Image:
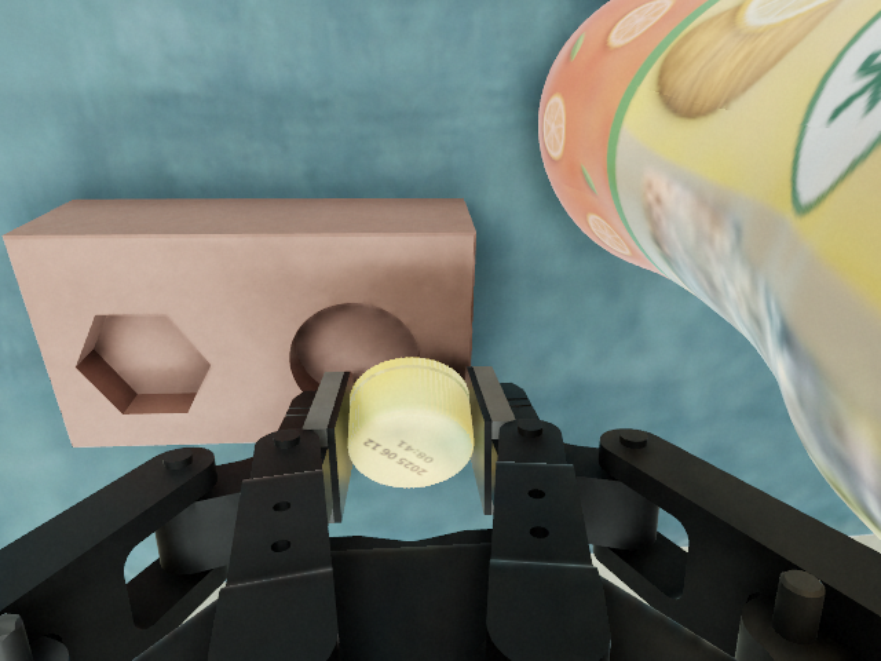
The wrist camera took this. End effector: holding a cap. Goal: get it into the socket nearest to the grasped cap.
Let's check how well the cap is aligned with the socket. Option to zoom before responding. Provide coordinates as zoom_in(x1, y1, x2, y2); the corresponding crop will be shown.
zoom_in(240, 230, 630, 620)
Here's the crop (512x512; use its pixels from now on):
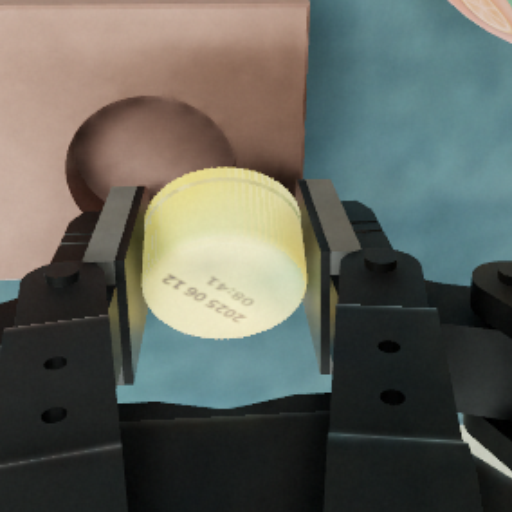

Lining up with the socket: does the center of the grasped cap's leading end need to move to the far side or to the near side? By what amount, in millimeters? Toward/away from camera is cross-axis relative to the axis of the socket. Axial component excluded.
Near side, 5 mm

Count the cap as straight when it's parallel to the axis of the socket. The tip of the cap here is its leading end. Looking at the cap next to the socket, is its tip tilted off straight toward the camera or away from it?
Its tip is tilted off toward the camera.

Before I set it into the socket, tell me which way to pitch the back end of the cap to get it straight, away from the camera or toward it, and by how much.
Toward the camera by 13°

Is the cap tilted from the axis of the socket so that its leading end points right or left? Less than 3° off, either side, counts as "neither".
neither
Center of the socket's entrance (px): (151,173)
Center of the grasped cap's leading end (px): (223,224)
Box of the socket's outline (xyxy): [65, 95, 236, 244]
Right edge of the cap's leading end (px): (300,226)
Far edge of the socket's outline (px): (149,244)
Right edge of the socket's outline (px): (236,178)
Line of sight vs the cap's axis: 47°
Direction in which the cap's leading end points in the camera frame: [-0.06, -0.64, 0.77]
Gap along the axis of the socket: 10 mm
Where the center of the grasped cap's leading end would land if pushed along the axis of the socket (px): (222,198)
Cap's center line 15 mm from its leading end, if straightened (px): (224,271)
